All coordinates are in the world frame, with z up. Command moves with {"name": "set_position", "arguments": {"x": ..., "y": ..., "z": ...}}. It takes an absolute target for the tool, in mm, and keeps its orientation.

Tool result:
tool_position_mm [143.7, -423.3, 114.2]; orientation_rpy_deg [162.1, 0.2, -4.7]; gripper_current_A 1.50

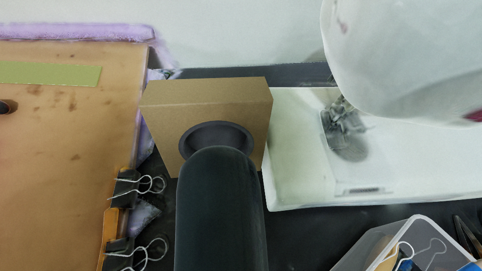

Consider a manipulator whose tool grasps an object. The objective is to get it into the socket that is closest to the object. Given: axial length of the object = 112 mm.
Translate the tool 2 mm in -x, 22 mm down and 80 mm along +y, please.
{"name": "set_position", "arguments": {"x": 141.7, "y": -343.3, "z": 92.2}}
